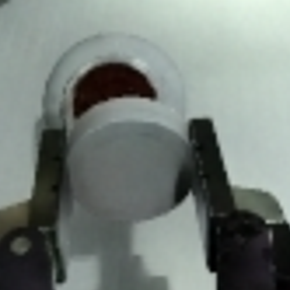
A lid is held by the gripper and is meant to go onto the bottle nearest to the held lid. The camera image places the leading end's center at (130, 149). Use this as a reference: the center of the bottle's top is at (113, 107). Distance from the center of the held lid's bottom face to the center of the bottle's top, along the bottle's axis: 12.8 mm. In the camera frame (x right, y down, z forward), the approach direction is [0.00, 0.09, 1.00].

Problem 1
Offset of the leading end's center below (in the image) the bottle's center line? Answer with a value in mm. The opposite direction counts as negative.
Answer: +12.4
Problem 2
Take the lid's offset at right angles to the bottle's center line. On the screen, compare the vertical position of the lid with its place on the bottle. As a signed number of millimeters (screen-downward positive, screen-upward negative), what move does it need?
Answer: -12.4 mm
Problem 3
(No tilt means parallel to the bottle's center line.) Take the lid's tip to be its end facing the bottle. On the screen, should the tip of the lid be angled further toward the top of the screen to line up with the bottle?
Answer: No
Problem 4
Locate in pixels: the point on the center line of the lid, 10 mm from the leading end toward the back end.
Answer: (131, 171)
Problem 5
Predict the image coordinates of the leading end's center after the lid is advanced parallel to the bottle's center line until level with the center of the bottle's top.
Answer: (130, 144)
